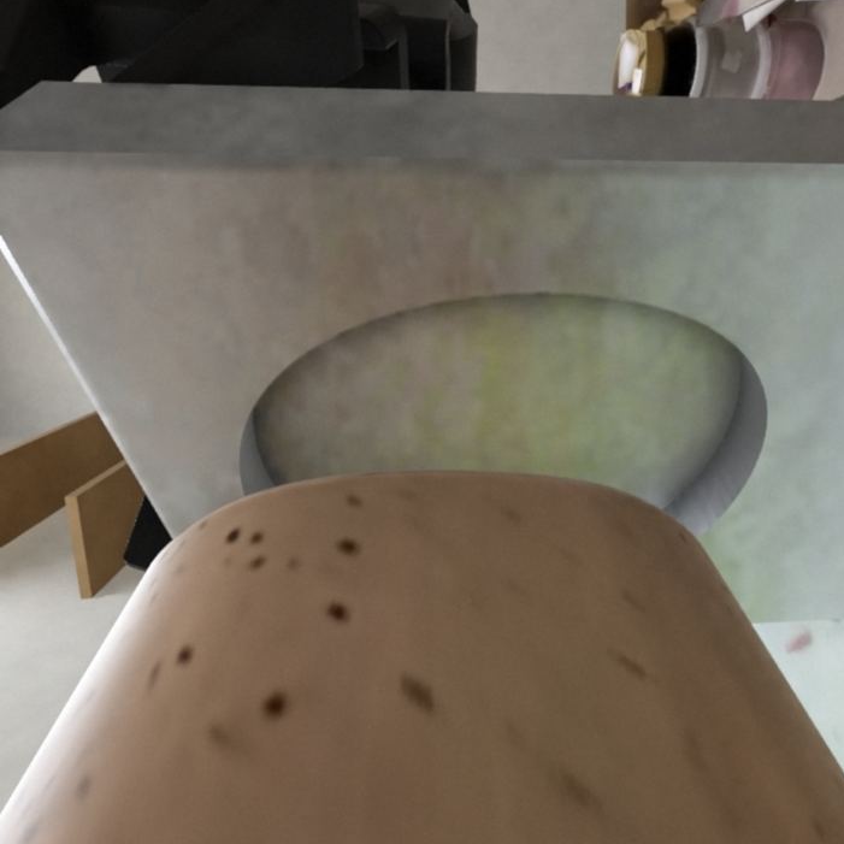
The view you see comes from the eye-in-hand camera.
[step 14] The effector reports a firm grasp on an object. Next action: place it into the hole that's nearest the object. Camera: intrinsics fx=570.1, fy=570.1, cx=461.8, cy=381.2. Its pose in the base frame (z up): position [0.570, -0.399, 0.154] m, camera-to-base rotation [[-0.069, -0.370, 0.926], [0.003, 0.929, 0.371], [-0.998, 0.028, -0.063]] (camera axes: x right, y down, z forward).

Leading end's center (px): (435, 623)
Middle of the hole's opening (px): (503, 498)
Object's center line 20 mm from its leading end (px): (437, 786)
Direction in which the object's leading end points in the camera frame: [-0.05, -0.68, 0.73]
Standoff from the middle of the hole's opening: 20 mm
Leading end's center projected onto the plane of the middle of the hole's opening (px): (431, 507)
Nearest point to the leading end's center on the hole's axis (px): (519, 612)
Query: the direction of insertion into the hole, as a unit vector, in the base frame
[0.92, -0.38, 0.00]
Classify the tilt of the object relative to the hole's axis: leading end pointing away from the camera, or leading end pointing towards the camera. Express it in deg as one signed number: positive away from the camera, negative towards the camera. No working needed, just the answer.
2
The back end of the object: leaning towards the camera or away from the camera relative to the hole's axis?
Towards
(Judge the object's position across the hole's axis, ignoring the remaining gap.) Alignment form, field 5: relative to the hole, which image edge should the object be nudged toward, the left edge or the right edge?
Right edge
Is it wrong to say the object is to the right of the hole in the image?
Yes
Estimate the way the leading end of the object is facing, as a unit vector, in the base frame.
[0.93, -0.36, -0.02]
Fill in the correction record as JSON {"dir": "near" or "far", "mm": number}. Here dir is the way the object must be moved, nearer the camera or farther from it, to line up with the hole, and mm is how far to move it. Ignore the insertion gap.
{"dir": "near", "mm": 1}
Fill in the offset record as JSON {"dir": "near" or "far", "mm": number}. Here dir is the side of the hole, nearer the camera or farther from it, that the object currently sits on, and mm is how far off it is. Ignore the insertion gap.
{"dir": "far", "mm": 1}
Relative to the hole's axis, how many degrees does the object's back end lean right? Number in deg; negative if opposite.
-1
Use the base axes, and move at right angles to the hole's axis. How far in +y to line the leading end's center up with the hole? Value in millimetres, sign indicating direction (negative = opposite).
-2
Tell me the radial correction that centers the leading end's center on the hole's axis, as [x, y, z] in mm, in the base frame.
[-0.7, -1.8, -12.2]
